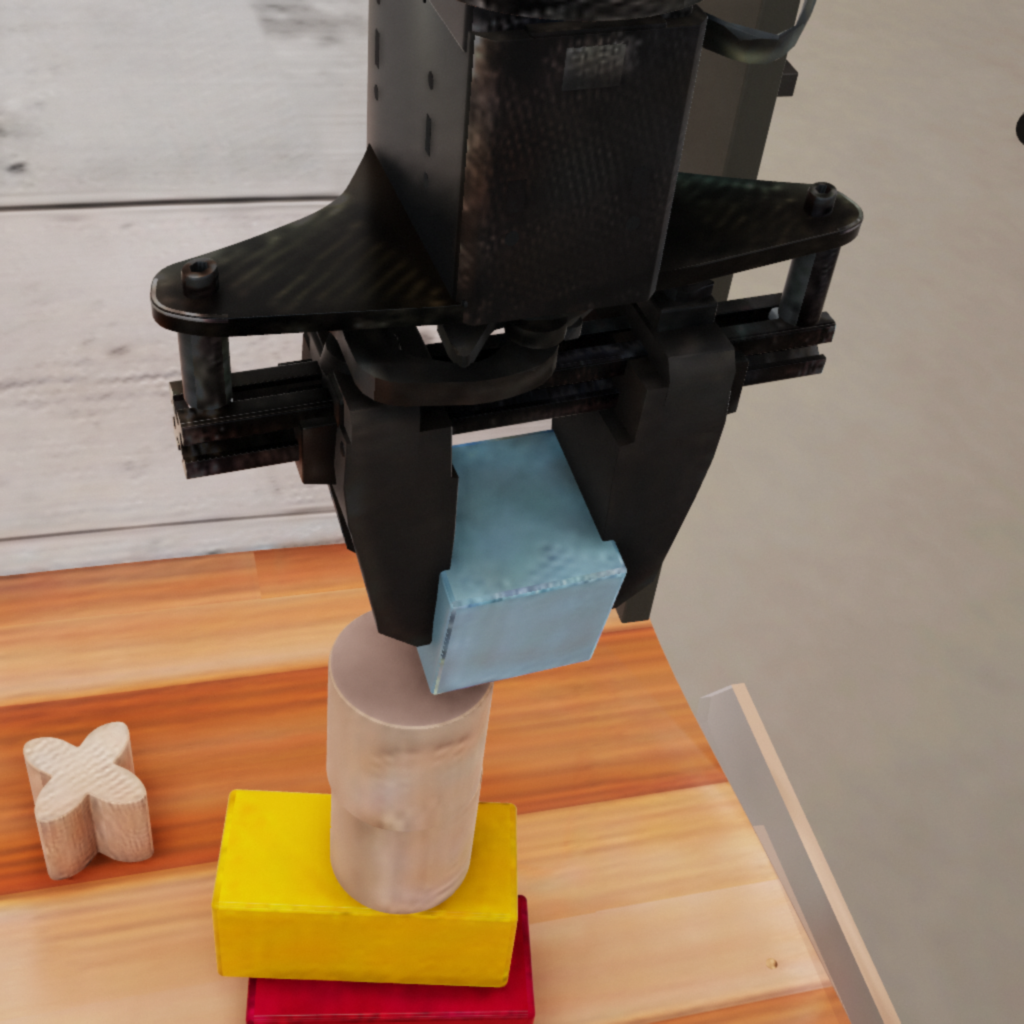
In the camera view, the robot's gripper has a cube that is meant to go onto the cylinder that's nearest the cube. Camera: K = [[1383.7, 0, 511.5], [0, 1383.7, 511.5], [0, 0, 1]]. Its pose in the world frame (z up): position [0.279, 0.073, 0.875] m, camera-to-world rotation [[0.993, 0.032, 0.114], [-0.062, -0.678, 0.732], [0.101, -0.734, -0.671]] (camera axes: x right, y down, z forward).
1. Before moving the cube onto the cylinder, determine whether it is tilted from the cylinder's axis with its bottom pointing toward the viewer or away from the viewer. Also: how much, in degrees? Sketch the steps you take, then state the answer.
Bottom at (487, 605)
20 mm back along its center line: (503, 540)
If it were straight, that would be at (497, 522)
The difference has a component of 15.8 px toward the viewer
At about 4.16 px/mm, that's 15.8 / 4.16 = 3.8 mm
Its top leans asin(3.8 / 20) = 11° that way, so its bottom points away from the viewer
Answer: 11° away

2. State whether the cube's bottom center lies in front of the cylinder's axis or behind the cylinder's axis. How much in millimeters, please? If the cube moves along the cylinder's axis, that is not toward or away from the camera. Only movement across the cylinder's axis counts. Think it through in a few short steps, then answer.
Bottom at (487, 605), cylinder at (412, 661)
Gap along the axis ≈ 8.0 mm
Pushed straight on, it lands at (483, 636)
Its miss has a component of 32.1 px away from the viewer
Scale that way ≈ 4.24 px/mm
Offset = 32.1 / 4.24 = 7.6 mm
Answer: 7.6 mm behind

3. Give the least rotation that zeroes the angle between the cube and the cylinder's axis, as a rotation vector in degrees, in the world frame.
[-11, -2, 0]

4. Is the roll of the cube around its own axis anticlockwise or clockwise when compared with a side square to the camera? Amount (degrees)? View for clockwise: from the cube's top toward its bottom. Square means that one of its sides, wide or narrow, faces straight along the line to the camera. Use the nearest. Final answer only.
29° anticlockwise

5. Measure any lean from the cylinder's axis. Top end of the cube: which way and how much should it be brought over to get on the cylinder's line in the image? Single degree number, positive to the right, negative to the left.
-3°

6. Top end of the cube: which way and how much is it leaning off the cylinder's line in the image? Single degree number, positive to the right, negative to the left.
3°

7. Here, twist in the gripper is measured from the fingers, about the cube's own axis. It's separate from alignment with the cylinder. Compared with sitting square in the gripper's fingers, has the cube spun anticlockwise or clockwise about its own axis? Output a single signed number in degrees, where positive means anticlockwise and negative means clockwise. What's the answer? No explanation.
-1

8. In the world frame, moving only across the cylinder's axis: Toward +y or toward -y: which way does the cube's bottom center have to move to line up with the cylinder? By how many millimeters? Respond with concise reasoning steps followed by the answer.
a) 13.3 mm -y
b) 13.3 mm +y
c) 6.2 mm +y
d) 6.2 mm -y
Move to the right ≈ -11.9 mm, along [0.99, -0.11, 0.00]
Move away from the viewer ≈ -7.6 mm, along [0.11, 0.99, 0.00]
y: -11.9 × -0.11 + -7.6 × 0.99 = -6.2 mm
Answer: d

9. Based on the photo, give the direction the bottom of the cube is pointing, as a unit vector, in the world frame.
[-0.04, 0.19, -0.98]

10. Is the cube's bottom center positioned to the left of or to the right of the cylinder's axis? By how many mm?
11.9 mm right

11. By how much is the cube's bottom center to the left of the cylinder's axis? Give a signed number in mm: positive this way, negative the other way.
-11.9
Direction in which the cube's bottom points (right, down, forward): [-0.15, 0.59, 0.80]
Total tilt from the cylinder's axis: 11°
